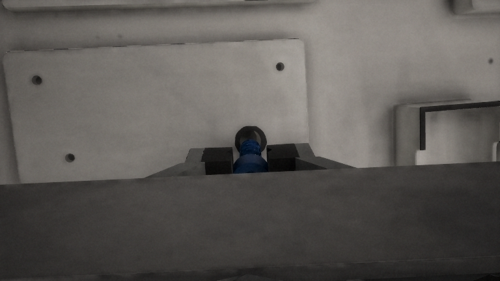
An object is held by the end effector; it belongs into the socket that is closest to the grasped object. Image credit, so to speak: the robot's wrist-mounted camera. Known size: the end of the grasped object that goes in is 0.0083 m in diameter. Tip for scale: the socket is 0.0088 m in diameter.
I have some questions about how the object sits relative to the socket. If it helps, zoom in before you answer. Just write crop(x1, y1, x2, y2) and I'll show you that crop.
crop(200, 100, 300, 200)
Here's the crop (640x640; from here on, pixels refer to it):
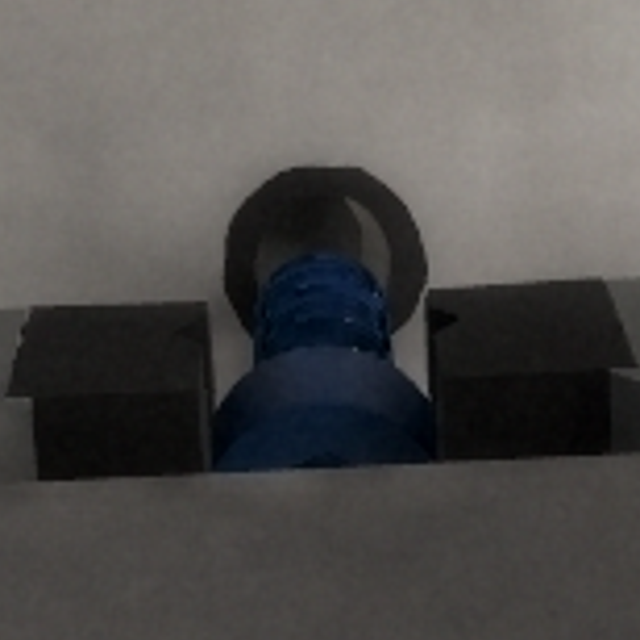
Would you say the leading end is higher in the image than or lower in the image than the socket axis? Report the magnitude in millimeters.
lower, 2.5 mm
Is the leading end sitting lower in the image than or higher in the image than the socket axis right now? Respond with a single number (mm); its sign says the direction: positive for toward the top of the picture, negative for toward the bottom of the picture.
-2.5
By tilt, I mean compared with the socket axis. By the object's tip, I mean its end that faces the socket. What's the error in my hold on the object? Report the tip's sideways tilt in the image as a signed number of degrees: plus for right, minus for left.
10°
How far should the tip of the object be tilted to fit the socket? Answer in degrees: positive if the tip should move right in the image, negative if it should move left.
-10°
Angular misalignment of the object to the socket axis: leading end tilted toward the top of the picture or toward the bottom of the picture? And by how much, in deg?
up, 13 deg
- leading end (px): (321, 312)
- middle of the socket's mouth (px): (324, 265)
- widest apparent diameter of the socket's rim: 141 px
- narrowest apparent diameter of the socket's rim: 135 px
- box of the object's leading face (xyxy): [254, 248, 388, 375]
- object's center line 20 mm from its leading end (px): (322, 446)
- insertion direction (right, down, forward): [-0.17, -0.12, 0.98]
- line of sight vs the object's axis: 21 deg
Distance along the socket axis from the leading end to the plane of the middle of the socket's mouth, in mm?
Hard to tell from nearly end-on: probably 0 to 12 mm. A look from the side would settle it.
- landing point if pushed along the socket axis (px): (311, 304)
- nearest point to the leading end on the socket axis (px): (334, 272)
